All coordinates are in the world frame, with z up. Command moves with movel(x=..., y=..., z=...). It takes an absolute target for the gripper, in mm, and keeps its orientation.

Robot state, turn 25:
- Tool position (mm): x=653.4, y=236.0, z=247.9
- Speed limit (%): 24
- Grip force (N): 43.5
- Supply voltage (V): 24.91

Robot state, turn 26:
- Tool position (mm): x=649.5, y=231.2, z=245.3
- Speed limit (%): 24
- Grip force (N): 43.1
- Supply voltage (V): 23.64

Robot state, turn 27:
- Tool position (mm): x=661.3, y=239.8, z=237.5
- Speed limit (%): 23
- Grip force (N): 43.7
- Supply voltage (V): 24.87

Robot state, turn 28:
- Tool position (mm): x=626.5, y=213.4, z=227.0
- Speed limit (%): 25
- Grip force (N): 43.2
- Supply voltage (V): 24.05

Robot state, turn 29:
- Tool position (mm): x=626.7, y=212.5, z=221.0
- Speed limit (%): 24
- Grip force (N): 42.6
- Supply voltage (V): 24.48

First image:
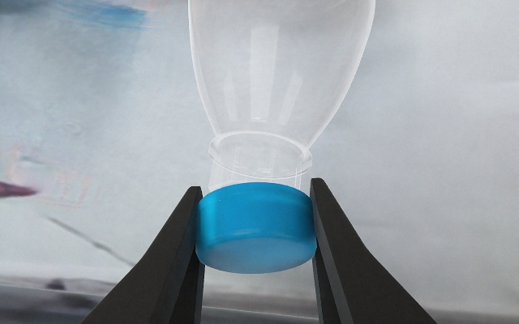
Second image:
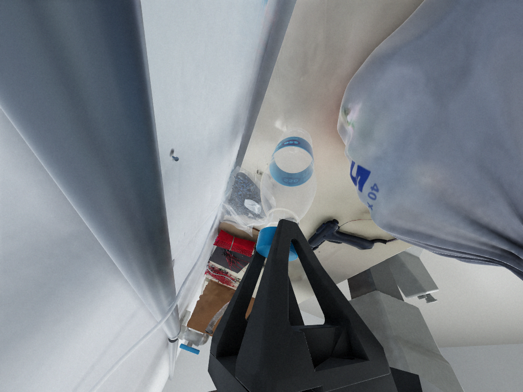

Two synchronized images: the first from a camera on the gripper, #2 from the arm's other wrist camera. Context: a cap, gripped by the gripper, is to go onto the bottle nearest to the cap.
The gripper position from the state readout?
x=626.7, y=212.5, z=221.0
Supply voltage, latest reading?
24.48 V
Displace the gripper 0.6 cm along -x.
movel(x=620.7, y=212.5, z=221.0)
